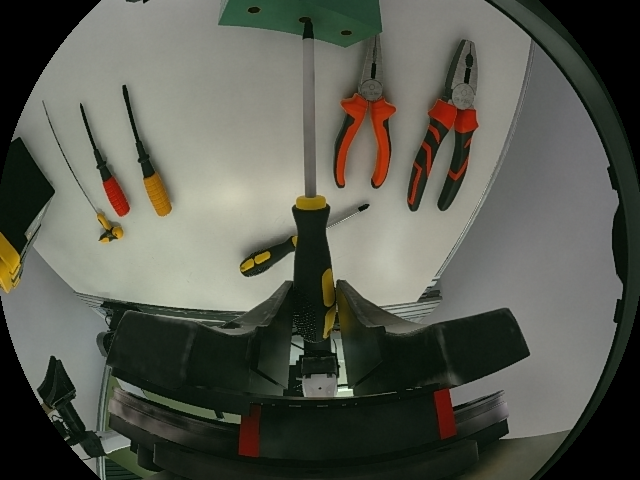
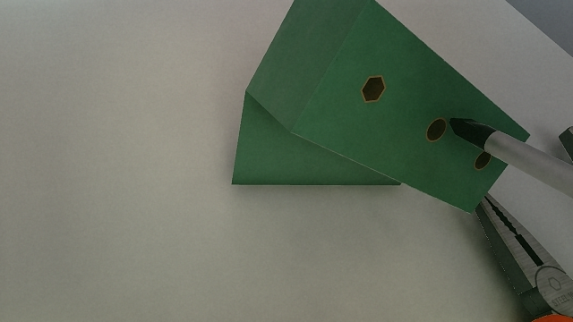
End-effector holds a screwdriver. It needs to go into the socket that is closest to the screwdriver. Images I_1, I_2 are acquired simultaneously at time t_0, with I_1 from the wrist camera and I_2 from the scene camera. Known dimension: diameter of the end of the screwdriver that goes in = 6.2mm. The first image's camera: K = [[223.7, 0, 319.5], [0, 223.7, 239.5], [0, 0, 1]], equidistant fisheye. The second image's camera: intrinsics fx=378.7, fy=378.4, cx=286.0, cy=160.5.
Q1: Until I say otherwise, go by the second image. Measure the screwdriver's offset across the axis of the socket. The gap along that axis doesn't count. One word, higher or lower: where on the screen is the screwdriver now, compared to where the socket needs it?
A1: higher
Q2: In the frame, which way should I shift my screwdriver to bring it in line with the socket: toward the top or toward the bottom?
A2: bottom
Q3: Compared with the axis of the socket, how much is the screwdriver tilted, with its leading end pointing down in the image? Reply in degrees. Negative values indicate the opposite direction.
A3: -1
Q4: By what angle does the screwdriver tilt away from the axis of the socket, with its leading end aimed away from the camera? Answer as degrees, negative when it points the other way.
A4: 0
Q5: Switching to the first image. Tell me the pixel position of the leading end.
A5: (308, 20)
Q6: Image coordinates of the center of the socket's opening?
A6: (304, 19)
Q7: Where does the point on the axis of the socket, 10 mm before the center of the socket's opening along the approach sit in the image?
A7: (305, 33)
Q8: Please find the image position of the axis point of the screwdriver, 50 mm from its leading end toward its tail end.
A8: (308, 99)
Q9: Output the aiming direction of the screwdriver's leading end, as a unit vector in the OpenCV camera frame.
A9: [-0.01, -0.92, -0.39]
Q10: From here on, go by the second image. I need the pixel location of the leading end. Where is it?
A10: (451, 120)
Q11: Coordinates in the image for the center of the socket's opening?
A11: (436, 129)
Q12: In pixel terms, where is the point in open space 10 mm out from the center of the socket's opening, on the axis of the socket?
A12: (462, 144)
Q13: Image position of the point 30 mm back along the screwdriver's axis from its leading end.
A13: (550, 170)
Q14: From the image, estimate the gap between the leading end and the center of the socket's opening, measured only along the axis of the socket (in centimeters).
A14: 0.30 cm
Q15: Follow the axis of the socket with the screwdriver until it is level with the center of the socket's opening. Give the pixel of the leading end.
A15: (443, 116)
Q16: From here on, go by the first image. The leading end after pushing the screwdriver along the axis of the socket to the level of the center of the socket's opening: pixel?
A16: (308, 16)
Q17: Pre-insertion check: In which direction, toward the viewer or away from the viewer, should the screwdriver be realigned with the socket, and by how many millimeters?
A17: Away from the viewer, 4.0 mm
